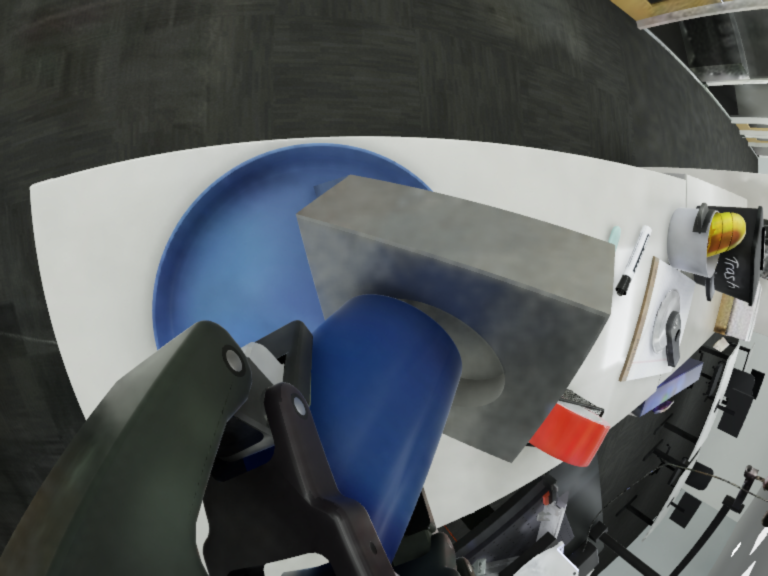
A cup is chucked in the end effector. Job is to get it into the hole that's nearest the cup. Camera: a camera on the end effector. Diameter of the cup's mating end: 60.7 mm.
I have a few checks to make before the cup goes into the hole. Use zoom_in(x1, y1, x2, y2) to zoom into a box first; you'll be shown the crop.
zoom_in(220, 190, 540, 510)
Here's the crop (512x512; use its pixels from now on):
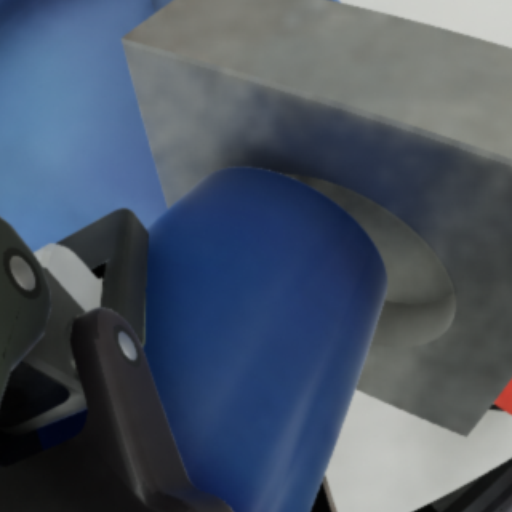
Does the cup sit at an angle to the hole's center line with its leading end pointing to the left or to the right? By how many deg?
2° left
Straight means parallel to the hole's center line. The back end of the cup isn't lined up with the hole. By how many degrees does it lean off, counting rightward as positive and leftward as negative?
+2°
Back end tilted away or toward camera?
toward
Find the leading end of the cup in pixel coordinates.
x=286, y=249
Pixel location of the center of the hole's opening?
x=334, y=271
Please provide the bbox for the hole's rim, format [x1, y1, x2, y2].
[229, 174, 455, 347]
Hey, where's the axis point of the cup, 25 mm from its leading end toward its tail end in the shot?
x=237, y=322
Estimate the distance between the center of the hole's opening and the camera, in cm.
14.7 cm
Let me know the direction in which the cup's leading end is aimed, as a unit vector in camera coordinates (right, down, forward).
[0.48, -0.61, 0.63]
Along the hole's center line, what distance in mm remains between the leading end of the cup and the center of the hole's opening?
2.5 mm
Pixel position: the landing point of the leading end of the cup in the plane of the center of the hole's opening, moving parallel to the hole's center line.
x=291, y=242
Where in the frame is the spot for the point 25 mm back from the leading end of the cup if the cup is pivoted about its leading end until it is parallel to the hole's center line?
x=234, y=322
